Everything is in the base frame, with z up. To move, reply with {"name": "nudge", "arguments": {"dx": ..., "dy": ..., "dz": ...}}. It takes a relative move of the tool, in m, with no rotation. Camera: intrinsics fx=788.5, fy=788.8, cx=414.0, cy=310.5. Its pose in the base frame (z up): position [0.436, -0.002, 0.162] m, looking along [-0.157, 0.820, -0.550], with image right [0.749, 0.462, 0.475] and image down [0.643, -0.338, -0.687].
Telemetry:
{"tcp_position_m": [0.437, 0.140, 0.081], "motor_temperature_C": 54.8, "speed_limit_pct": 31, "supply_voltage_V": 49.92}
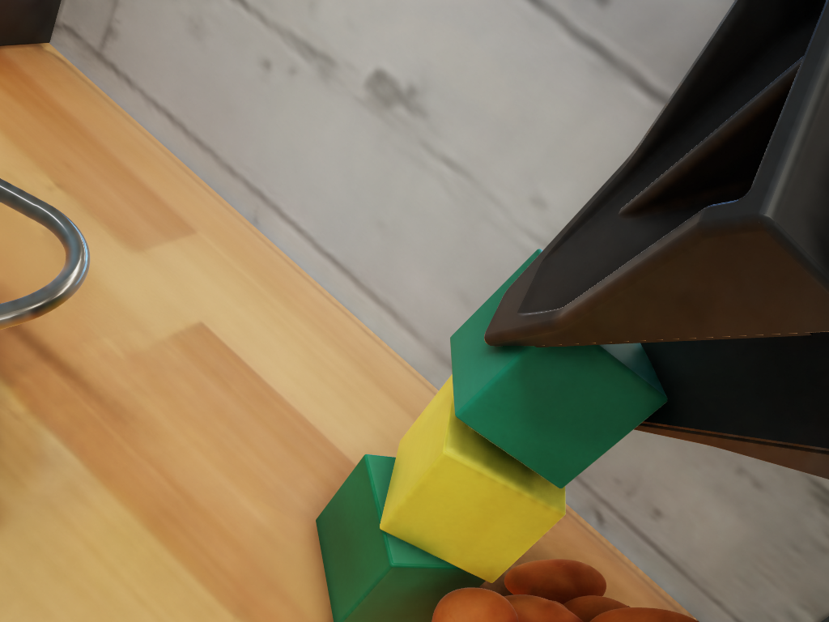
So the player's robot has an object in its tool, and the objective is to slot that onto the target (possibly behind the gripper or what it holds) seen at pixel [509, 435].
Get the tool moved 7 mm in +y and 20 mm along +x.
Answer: {"name": "nudge", "arguments": {"dx": 0.020, "dy": 0.007, "dz": 0.000}}
